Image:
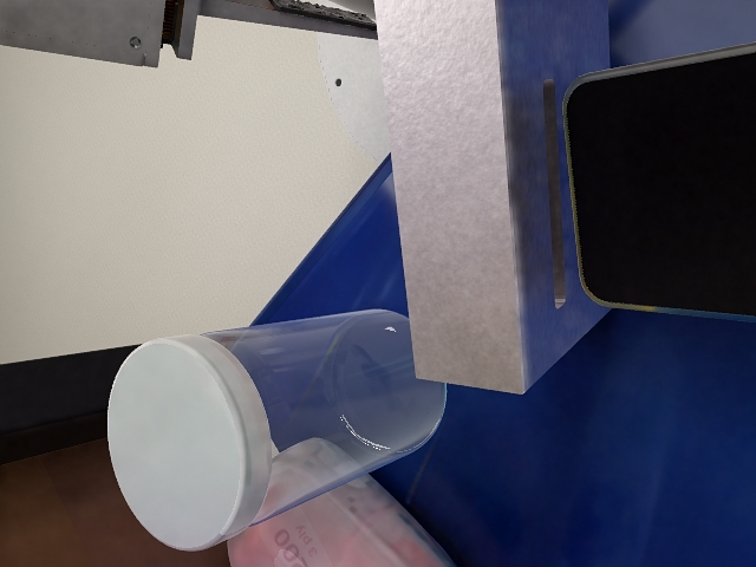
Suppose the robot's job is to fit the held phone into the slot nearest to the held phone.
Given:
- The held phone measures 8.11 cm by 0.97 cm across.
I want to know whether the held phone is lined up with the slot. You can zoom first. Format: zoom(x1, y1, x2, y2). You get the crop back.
zoom(326, 0, 756, 430)
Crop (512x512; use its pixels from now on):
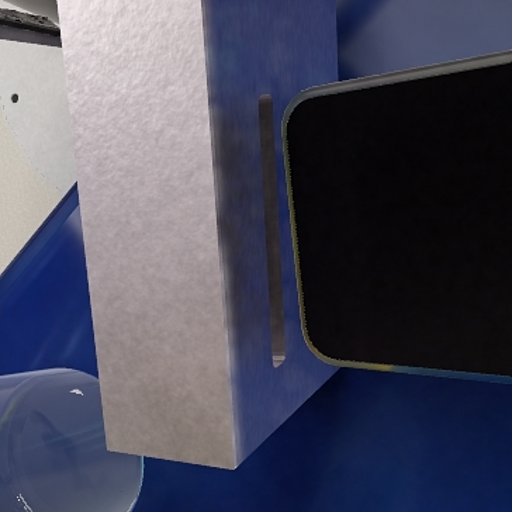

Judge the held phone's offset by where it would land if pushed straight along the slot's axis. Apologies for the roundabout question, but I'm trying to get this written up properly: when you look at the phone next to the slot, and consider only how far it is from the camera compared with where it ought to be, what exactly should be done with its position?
Move it closer to the camera

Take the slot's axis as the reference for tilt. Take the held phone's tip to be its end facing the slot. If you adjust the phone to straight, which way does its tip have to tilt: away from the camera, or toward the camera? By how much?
Toward the camera, 14 degrees

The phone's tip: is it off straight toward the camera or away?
Away, by 14°.

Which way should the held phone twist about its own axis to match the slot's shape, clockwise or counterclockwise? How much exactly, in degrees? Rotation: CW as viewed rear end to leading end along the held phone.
1° clockwise

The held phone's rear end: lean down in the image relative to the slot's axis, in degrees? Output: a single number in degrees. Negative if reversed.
-1
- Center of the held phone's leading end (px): [297, 231]
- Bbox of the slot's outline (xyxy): [259, 94, 285, 367]
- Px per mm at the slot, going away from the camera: 1.2
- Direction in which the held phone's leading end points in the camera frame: [-0.64, -0.07, 0.76]
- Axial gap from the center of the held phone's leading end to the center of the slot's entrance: 7.1 mm
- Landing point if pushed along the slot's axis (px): [275, 231]
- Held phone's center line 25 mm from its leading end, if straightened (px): [384, 229]
